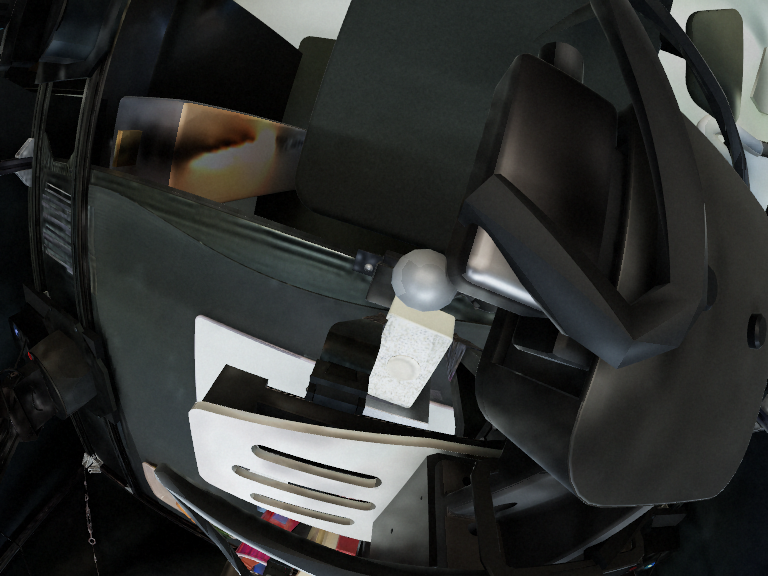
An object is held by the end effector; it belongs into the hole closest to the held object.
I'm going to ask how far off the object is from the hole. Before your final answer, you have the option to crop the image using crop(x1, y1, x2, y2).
crop(280, 270, 480, 470)
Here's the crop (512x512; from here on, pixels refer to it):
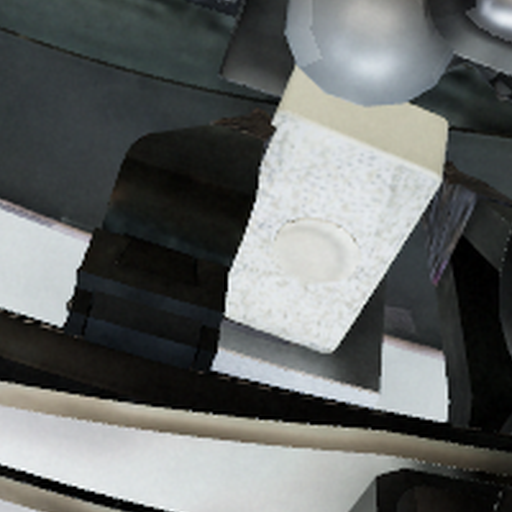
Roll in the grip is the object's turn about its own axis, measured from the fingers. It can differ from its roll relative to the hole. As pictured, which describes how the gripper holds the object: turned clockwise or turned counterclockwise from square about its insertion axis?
It's held turned clockwise from square.
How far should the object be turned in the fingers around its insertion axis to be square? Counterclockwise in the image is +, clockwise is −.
8°
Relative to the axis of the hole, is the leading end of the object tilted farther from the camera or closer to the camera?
Farther
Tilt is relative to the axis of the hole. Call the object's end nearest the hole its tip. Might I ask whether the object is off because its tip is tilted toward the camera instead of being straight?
No
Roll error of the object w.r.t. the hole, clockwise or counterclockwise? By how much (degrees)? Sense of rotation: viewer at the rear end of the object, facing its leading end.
3° clockwise
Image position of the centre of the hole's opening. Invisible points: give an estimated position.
(233, 299)
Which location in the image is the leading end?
(277, 304)
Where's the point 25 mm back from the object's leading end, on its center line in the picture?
(304, 245)
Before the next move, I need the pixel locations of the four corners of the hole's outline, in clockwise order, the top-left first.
(175, 252), (308, 293), (298, 349), (152, 304)
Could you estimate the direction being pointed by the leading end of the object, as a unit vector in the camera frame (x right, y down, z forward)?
[-0.26, 0.80, 0.55]
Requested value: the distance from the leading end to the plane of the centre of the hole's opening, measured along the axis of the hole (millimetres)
4
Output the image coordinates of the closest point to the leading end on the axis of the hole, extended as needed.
(237, 288)
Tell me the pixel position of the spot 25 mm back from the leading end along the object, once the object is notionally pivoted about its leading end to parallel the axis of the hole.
(303, 231)
